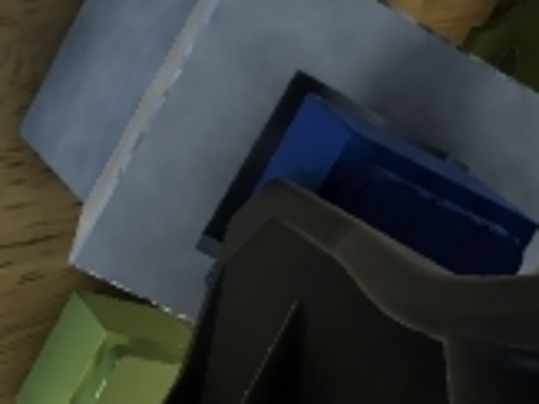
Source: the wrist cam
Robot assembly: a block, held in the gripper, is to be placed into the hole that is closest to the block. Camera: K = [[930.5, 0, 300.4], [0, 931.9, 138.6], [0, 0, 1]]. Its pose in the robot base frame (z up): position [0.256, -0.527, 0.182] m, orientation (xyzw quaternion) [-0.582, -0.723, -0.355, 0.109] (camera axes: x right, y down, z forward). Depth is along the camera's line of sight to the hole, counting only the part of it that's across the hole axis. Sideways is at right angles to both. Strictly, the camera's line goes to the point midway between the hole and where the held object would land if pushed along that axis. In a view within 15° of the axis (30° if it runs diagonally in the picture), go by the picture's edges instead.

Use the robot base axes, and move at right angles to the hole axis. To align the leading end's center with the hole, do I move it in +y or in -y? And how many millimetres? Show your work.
Move right ≈ 0.2 mm, along [-0.73, 0.62, 0.28]
Move away from the camera ≈ -0.6 mm, along [0.68, 0.61, 0.41]
y: 0.2 × 0.62 + -0.6 × 0.61 = -0.2 mm
Answer: -y, 0.2 mm
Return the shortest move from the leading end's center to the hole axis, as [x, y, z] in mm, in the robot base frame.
[-0.6, -0.2, -0.2]
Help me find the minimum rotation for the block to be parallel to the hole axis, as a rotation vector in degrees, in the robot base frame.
[9, -2, -1]
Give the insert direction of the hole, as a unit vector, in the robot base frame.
[0.09, 0.49, -0.87]
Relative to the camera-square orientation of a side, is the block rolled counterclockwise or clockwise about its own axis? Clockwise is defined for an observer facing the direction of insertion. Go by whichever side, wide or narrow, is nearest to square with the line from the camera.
Counterclockwise
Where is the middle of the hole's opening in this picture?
(333, 207)
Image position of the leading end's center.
(344, 228)
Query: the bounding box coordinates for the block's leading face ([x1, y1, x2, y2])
[203, 91, 478, 350]
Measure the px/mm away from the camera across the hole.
5.9
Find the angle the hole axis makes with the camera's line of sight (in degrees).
20 deg
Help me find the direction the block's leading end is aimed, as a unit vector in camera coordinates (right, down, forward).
[-0.27, -0.30, 0.92]
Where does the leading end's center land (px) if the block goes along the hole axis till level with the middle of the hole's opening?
(334, 210)
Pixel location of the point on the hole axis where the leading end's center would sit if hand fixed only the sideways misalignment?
(344, 224)
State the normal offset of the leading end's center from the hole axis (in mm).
0.6 mm
